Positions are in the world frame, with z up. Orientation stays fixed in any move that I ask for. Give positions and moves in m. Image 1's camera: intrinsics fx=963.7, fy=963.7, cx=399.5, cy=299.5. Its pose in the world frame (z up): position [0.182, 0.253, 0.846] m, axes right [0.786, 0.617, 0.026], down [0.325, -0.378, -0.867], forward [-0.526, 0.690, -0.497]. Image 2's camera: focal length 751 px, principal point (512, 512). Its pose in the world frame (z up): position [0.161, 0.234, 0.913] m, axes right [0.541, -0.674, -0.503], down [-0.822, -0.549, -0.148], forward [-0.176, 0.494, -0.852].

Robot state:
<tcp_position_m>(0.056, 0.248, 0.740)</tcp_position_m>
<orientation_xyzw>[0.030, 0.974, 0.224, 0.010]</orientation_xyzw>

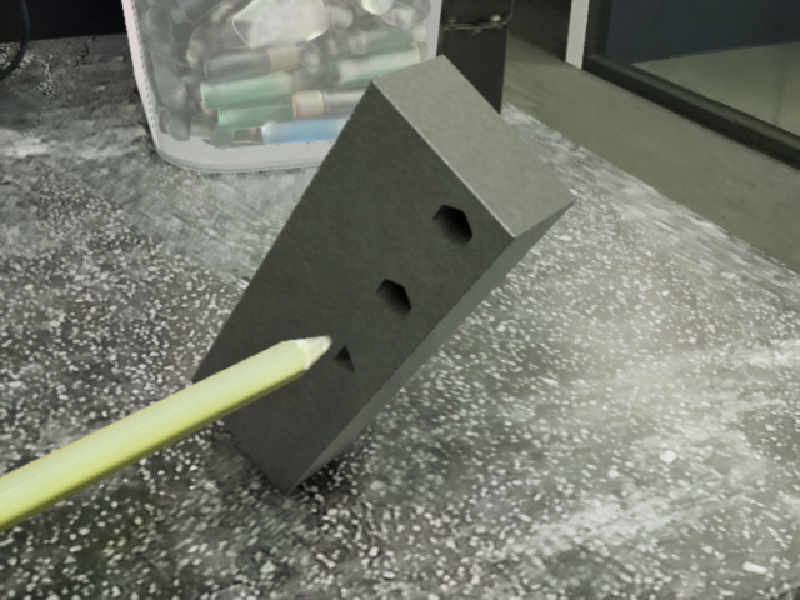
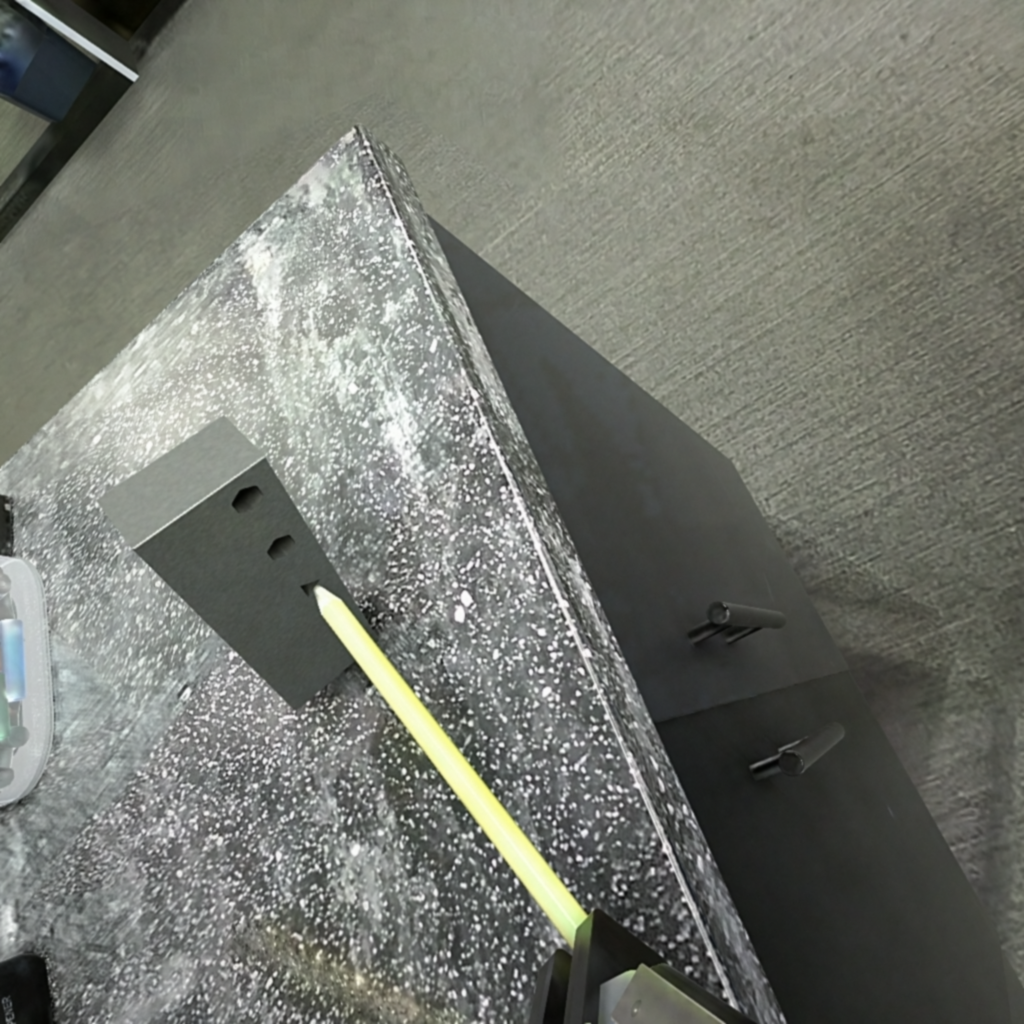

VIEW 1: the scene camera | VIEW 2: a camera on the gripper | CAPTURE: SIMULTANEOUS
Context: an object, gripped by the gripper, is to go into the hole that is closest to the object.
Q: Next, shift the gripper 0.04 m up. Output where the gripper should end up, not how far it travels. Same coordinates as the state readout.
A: (0.056, 0.248, 0.780)
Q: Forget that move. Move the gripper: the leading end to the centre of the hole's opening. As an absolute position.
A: (0.057, 0.268, 0.742)
